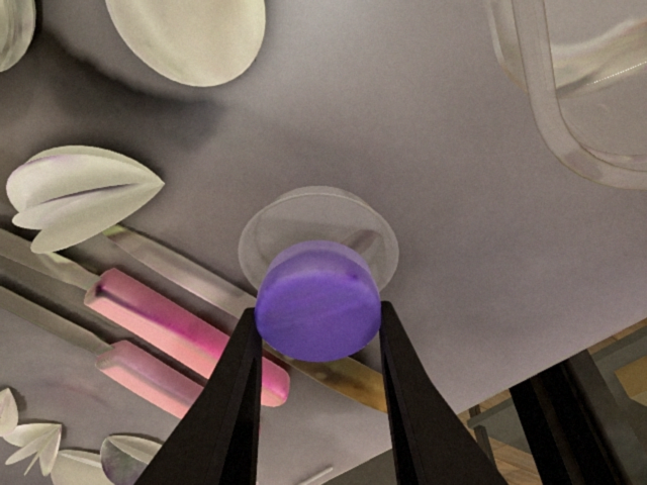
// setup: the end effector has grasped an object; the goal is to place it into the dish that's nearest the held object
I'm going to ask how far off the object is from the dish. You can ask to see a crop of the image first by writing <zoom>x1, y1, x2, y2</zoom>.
<zoom>200, 140, 460, 400</zoom>
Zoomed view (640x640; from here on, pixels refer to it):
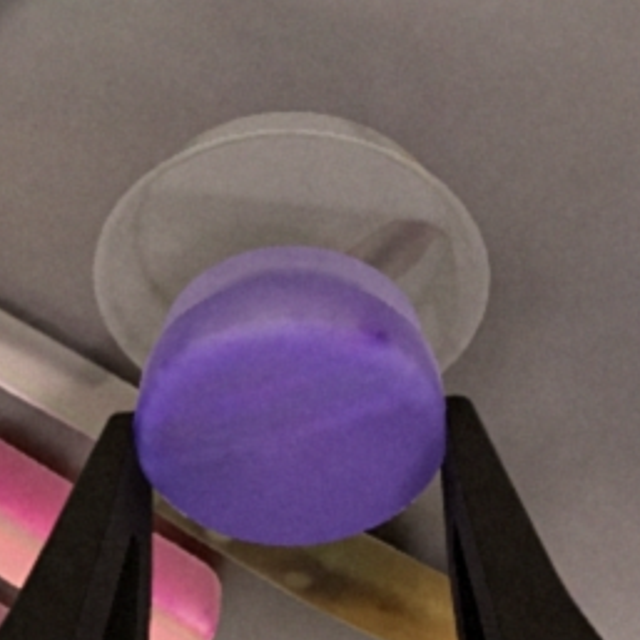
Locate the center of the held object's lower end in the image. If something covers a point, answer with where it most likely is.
(291, 354)
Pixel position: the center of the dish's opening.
(291, 292)
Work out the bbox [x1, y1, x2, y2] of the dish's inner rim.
[105, 139, 476, 413]
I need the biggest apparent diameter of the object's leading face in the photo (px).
263 px
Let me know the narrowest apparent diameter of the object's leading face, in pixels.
203 px
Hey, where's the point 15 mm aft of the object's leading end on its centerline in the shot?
(291, 427)
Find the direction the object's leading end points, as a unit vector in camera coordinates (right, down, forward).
[0.00, -0.55, 0.84]
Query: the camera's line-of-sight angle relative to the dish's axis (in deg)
43°
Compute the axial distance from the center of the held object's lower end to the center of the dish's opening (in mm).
13.2 mm
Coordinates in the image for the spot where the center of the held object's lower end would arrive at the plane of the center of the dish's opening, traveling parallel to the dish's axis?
(293, 291)
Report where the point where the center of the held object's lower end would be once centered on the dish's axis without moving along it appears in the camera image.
(289, 355)
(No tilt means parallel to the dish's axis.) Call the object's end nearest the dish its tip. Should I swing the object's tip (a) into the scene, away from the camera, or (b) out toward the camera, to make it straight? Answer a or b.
b
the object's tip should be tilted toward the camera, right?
yes
